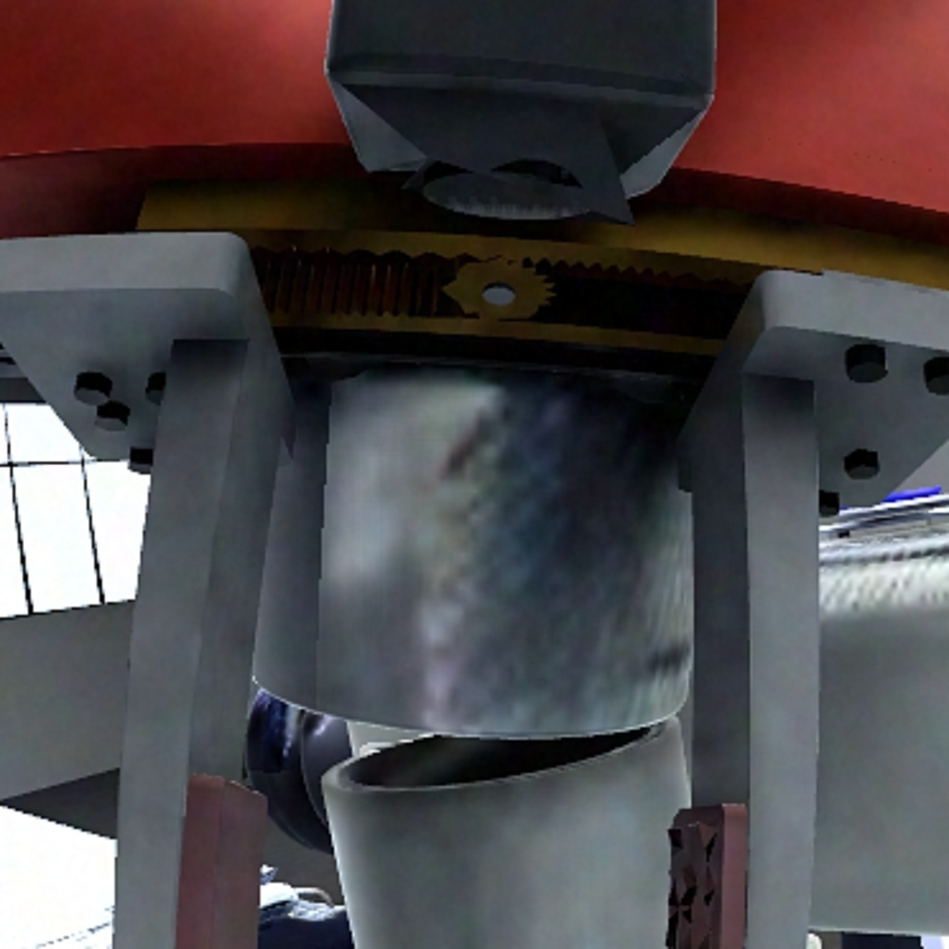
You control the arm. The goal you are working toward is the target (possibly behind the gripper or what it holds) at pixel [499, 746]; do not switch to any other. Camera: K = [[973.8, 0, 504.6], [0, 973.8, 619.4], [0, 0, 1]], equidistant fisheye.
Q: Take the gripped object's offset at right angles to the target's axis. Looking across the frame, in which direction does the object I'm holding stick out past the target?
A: To the left.
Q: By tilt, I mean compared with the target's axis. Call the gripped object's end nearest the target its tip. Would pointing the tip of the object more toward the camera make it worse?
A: No
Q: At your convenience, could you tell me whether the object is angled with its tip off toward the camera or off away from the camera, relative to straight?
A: Away
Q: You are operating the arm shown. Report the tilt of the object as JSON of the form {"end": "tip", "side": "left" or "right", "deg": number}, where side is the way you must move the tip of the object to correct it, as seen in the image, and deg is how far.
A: {"end": "tip", "side": "right", "deg": 13}
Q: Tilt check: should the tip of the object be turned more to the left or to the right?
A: right
